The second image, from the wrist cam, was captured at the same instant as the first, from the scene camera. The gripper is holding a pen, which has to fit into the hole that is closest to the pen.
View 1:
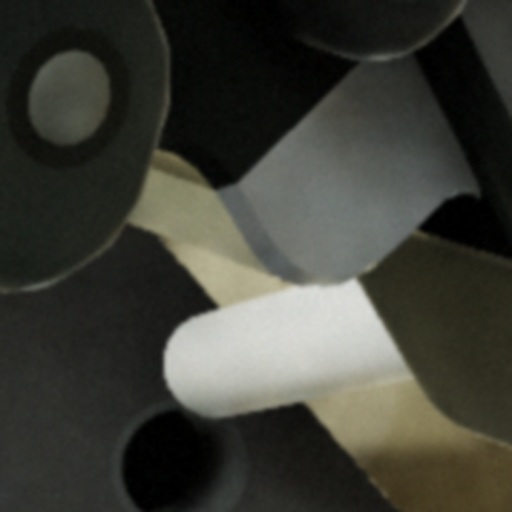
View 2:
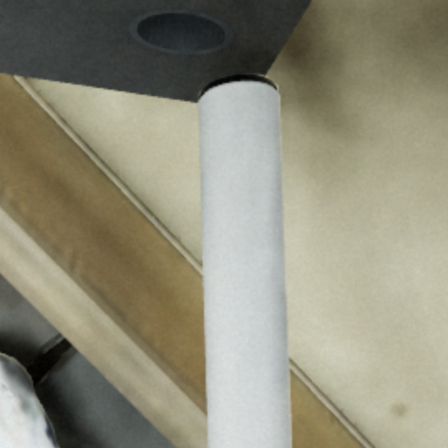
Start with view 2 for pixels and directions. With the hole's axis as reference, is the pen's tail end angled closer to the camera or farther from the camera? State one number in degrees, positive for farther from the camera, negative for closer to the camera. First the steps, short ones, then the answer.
If it were straight, the pen would be seen about 68° from end-on
It's seen about 68° from end-on
Its tail end leans 68 - 68 = 0°
Final answer: 0
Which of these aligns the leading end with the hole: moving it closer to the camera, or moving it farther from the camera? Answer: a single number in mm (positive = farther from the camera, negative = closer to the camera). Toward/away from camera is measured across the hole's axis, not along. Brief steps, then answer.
View 2: leading end at (238, 87), hole at (181, 32)
View 1: leading end at (208, 367), hole at (180, 466)
Let g be the gap along the axis, d the offset away from view 2's camera, and s the offset to the right in view 2
s ≈ 6.6 mm
In view 2 it looks 4.6 mm out along the axis: 0.92 g + 0.4 d - 0.01 s = 4.6
In view 1 it looks -0.6 mm out along the axis: 0.26 g + 0.9 d + 0.34 s = -0.6
Solving: g = 7.4 mm, d = -5.3 mm
Final answer: 5.3
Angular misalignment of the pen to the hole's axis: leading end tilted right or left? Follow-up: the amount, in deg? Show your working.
Leading end at (238, 87)
30 mm back along its center line: (247, 376)
If it were straight, that would be at (196, 376)
The difference has a component of 51.0 px right
At about 10.15 px/mm, that's 51.0 / 10.15 = 5.0 mm
Its tail end leans asin(5.0 / 30) = 10° that way, so its leading end points left
Final answer: 10° left
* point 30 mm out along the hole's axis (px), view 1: (288, 502)
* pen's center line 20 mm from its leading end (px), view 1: (307, 342)
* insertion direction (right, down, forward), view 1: [-0.48, -0.06, 0.87]
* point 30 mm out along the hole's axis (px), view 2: (140, 309)
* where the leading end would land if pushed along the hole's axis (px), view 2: (248, 17)
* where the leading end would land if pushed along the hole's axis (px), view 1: (184, 362)
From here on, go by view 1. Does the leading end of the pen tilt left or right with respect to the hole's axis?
left
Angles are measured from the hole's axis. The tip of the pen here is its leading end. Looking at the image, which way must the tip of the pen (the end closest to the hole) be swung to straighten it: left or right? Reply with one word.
right
